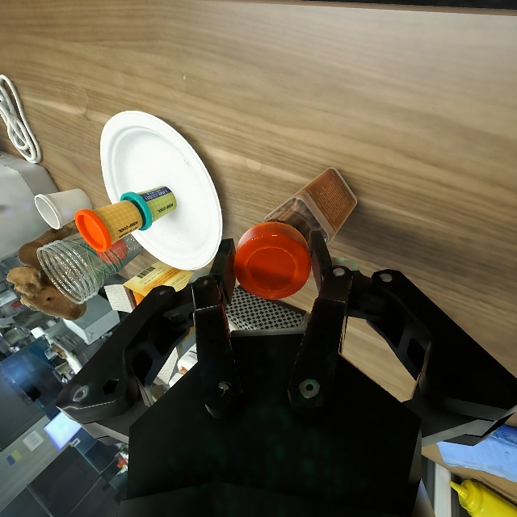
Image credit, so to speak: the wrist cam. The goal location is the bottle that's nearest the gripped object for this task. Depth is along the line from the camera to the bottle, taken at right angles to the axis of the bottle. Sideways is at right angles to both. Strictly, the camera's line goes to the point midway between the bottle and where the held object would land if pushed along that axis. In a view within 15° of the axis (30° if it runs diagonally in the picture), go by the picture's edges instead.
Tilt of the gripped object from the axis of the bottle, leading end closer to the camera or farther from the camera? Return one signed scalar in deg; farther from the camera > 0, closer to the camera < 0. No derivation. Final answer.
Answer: 19.4
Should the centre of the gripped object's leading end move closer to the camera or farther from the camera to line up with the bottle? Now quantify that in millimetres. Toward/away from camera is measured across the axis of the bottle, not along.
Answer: 5.8 mm farther
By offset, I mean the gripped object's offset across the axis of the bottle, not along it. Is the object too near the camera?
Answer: Yes
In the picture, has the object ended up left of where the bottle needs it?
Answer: No
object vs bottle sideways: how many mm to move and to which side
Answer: 1.0 mm, left
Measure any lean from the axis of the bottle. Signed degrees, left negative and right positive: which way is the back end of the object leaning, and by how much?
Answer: +18.9°
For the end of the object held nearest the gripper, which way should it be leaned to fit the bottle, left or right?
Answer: left
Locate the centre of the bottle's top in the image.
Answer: (281, 243)
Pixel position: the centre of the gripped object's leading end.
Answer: (272, 255)
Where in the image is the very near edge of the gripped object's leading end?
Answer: (294, 227)
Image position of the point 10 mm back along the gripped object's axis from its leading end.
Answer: (272, 263)
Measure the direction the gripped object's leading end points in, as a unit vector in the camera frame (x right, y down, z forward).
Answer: [0.07, -0.50, 0.87]
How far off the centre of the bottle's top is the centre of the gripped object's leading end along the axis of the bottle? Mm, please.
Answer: 21.6 mm
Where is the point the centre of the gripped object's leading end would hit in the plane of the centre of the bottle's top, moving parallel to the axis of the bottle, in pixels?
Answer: (287, 240)
